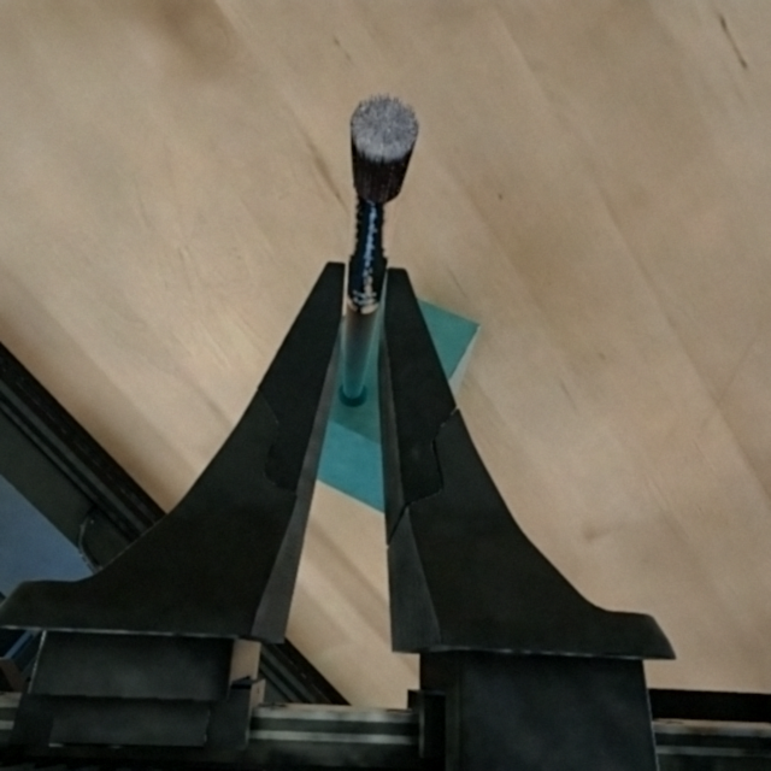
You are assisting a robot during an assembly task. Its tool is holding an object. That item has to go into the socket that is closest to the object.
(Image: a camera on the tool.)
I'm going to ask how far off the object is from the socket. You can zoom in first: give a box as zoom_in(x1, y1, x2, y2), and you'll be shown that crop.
zoom_in(290, 300, 420, 430)
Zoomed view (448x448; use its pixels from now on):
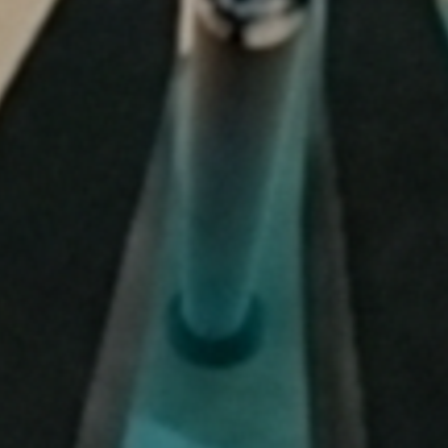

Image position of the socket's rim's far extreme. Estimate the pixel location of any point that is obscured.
(219, 280)

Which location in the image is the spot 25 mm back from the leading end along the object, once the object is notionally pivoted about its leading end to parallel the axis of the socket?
(224, 156)

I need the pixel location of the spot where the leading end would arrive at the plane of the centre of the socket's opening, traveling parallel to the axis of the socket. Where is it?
(212, 326)

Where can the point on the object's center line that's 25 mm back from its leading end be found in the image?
(221, 244)

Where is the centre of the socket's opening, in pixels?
(216, 324)

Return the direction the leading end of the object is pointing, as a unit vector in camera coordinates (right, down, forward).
[-0.09, 0.25, 0.96]

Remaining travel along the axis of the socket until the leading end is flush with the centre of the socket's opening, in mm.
2.6 mm

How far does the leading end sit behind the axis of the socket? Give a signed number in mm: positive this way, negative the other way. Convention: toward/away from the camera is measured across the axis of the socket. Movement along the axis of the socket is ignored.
-0.3

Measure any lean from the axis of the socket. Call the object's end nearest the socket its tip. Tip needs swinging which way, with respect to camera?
Toward the camera.

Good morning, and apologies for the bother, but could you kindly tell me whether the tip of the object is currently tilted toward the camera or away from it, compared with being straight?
Away

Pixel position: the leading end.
(213, 311)
